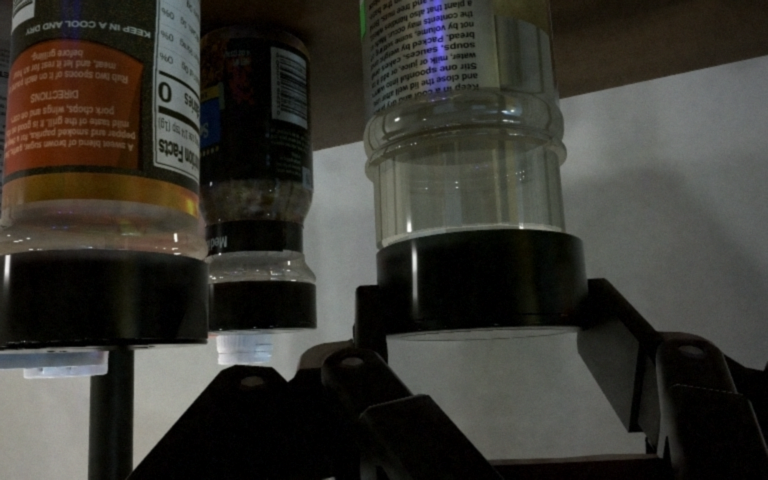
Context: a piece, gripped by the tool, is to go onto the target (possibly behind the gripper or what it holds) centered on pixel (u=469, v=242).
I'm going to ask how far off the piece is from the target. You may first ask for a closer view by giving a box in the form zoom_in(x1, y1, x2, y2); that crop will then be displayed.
zoom_in(350, 160, 670, 480)
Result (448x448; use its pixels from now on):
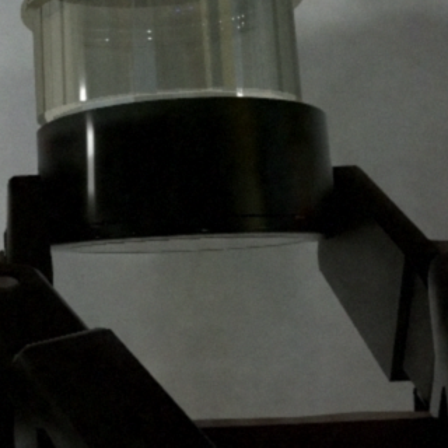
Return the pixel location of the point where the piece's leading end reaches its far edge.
x=179, y=150
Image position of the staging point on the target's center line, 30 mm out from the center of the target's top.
x=178, y=272
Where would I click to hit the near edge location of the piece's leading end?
x=177, y=97
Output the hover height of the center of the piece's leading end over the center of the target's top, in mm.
3.0 mm
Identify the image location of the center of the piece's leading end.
x=178, y=127
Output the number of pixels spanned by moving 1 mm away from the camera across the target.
0.9
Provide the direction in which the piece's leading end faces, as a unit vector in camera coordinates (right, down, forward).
[-0.03, -0.98, 0.21]
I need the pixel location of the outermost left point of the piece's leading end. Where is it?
x=38, y=136
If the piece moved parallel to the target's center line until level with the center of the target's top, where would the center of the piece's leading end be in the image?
x=177, y=112
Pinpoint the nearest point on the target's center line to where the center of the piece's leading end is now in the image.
x=168, y=130
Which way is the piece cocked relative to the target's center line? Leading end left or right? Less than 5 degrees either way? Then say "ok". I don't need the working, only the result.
ok
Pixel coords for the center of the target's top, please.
x=167, y=115
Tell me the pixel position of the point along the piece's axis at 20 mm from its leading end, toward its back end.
x=185, y=233
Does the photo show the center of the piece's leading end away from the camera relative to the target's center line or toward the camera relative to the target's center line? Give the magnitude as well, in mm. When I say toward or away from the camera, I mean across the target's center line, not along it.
Toward, 2.2 mm
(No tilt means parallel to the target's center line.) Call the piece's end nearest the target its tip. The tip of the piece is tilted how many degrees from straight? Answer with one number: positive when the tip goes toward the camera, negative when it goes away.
-2°
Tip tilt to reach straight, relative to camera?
2° toward the camera.
